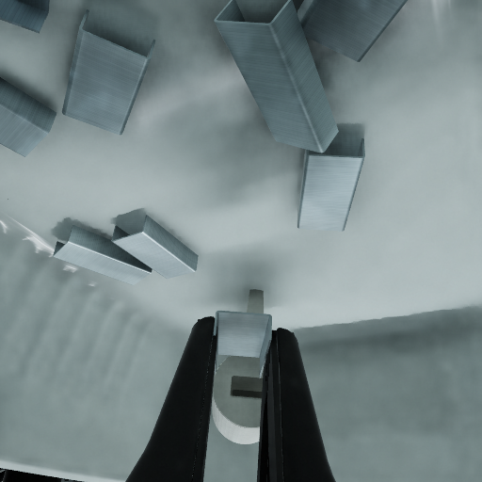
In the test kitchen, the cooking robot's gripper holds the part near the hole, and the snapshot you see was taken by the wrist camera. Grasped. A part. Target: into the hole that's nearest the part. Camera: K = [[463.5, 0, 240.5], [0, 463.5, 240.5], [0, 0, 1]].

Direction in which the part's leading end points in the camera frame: [-0.05, 0.53, 0.84]

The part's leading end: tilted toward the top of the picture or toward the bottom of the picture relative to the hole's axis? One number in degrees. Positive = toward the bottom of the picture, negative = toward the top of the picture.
0.2

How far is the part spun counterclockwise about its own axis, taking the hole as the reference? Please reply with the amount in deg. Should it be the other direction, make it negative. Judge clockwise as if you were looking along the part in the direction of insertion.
0.3
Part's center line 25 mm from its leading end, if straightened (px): (243, 332)
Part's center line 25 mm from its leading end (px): (242, 331)

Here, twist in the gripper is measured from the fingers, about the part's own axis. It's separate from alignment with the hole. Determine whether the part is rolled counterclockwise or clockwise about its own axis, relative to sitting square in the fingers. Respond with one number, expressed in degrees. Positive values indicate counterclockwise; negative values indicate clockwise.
0.0
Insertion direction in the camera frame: [-0.06, 0.53, 0.85]

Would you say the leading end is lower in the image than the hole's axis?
Yes

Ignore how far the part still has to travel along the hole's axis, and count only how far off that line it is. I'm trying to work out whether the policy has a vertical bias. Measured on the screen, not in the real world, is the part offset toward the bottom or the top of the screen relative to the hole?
Bottom
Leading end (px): (238, 364)
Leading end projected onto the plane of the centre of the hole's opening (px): (233, 391)
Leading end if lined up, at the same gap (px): (259, 360)
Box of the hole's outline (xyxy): [230, 375, 271, 399]
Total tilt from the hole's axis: 0.8°
